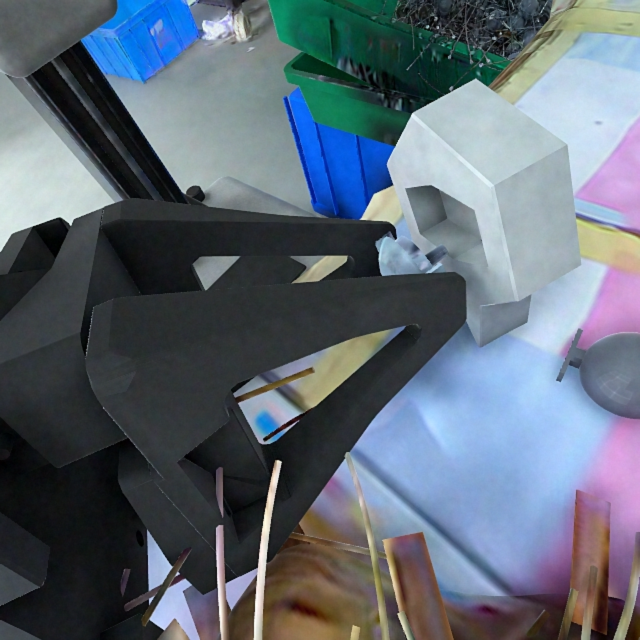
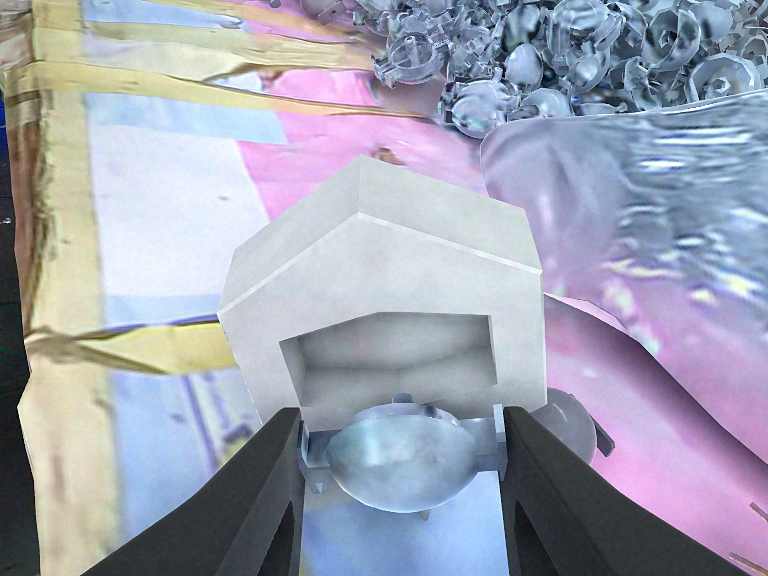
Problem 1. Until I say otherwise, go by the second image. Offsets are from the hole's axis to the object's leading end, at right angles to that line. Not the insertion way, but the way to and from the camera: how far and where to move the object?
6.3 mm closer to the camera
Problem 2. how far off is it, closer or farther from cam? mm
farther, 6.3 mm
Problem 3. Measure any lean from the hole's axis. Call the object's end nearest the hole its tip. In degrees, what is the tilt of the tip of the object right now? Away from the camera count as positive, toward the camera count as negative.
-9°
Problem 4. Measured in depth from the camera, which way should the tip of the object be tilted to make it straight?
Away from the camera
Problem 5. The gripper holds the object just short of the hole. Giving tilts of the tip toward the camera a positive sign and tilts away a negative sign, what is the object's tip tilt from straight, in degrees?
+9°
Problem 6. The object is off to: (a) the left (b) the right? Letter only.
b
